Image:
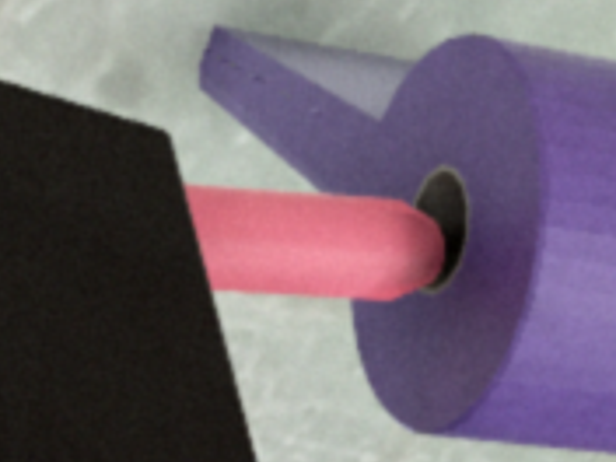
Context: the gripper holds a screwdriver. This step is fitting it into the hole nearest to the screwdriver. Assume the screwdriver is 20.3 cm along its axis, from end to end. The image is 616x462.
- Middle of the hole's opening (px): [437, 230]
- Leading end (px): [420, 251]
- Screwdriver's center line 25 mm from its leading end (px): [224, 234]
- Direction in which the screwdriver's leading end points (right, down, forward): [0.75, 0.14, 0.64]
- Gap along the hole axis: 2.9 mm
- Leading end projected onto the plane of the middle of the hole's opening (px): [446, 255]
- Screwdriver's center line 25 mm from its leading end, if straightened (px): [188, 219]

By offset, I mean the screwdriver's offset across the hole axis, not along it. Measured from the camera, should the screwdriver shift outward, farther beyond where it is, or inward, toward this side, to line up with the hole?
Outward

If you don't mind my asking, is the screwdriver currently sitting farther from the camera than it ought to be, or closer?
closer

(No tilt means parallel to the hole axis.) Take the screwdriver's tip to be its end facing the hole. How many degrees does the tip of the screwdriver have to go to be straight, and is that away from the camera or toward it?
16°, toward the camera

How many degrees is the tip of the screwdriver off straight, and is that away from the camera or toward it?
16°, away from the camera
